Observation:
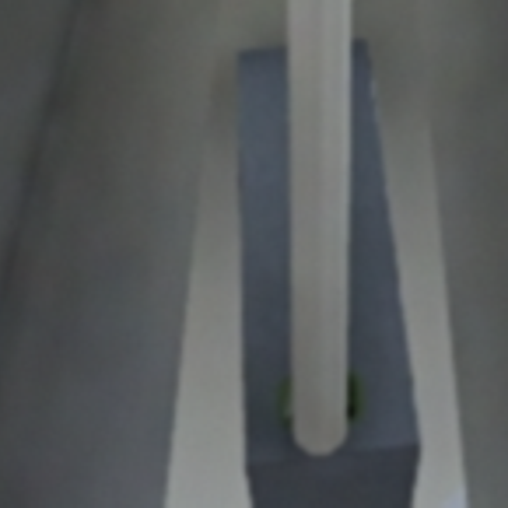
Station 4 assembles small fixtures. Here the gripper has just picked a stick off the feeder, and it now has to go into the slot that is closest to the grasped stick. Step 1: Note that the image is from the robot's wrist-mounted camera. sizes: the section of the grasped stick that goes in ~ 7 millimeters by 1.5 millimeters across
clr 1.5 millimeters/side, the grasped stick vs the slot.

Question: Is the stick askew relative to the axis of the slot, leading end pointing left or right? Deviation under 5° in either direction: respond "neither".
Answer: neither
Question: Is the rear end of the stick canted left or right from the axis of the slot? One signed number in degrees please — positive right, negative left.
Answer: 1
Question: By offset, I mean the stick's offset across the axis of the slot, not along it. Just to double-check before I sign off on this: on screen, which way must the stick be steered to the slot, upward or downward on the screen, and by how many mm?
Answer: Upward, 6 mm
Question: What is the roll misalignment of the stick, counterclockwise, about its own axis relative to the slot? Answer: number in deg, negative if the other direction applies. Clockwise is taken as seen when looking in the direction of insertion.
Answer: -5
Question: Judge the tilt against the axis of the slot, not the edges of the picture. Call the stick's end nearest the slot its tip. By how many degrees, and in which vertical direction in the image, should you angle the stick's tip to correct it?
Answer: 17° up
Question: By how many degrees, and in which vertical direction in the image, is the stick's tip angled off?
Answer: 17° down
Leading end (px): (319, 447)
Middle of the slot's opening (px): (321, 399)
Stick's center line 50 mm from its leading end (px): (319, 152)
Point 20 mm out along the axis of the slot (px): (319, 348)
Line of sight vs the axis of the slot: 13°
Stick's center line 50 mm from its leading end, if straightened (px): (314, 304)
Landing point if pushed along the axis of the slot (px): (319, 457)
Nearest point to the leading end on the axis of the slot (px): (321, 389)
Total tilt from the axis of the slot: 17°
